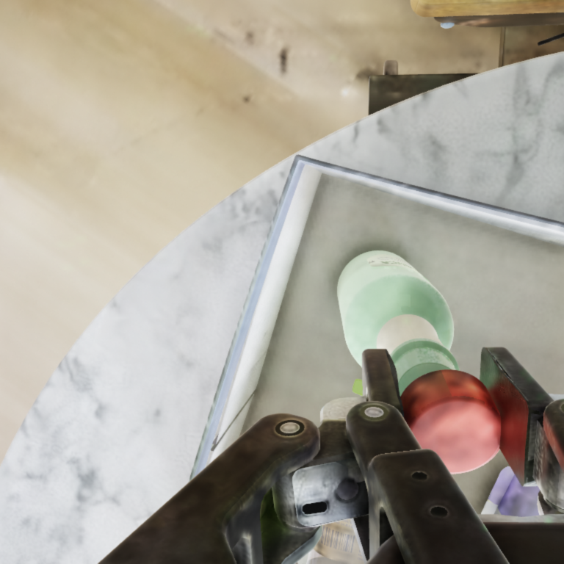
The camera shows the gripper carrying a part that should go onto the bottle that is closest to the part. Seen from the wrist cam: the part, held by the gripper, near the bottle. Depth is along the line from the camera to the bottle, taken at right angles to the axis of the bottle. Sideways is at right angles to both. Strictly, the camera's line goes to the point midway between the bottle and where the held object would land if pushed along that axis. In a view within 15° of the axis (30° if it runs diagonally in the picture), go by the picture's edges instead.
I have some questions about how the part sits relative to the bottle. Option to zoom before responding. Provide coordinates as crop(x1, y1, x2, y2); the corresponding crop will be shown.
crop(380, 340, 520, 480)
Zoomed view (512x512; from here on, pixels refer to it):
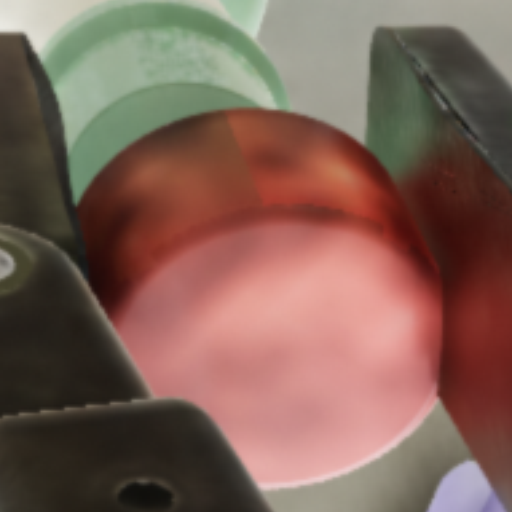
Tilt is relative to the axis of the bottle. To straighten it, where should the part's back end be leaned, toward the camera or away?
It should be leaned toward the camera.
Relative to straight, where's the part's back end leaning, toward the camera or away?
It's leaning away from the camera.
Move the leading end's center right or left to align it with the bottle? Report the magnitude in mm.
left, 2.3 mm
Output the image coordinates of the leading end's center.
(234, 247)
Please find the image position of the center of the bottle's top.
(185, 203)
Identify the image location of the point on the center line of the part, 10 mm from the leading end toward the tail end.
(266, 328)
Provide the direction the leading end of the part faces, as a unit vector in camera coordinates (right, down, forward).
[0.03, -0.39, 0.92]
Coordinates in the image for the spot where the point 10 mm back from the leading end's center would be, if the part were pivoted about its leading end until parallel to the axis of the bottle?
(255, 297)
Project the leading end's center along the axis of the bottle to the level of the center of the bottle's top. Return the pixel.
(212, 195)
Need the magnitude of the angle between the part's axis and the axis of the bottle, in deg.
15°
